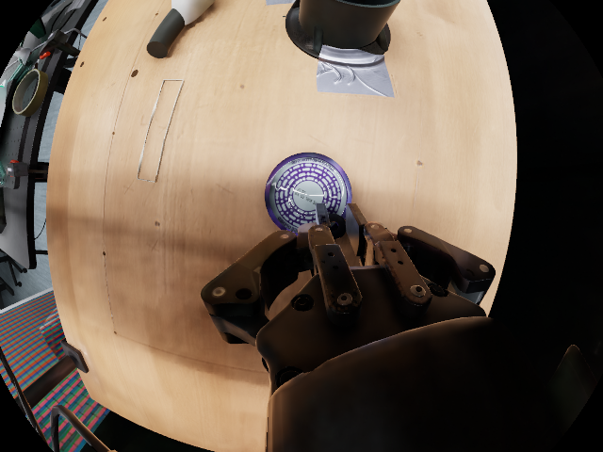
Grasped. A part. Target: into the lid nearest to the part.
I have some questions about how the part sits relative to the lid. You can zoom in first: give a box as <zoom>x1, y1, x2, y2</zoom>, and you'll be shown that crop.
<zoom>240, 120, 490, 370</zoom>
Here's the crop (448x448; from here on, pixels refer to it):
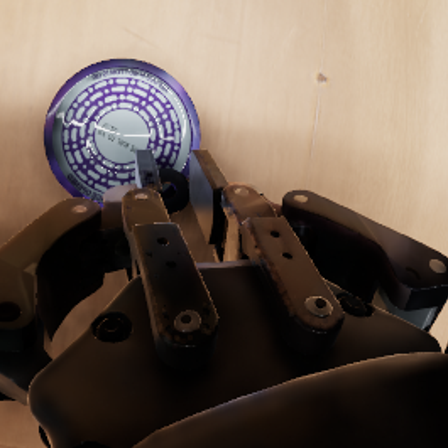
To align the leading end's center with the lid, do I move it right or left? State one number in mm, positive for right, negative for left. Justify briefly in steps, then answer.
Leading end at (167, 191), lid at (122, 136)
Gap along the axis ≈ 5.0 mm
Pushed straight in, it lands at (165, 190)
Its miss has a component of 43.1 px right
Scale that way ≈ 2.35 px/mm
Offset = 43.1 / 2.35 = 18.3 mm
So: -18.3
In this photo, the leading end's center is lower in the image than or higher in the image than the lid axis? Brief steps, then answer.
Leading end at (167, 191), lid at (122, 136)
Gap along the axis ≈ 5.0 mm
Pushed straight in, it lands at (165, 190)
Its miss has a component of 54.1 px down in the image
Scale that way ≈ 2.35 px/mm
Offset = 54.1 / 2.35 = 23.0 mm
So: lower
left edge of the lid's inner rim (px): (51, 136)
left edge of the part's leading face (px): (143, 192)
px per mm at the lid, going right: 2.4
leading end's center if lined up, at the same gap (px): (123, 136)
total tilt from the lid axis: 25°
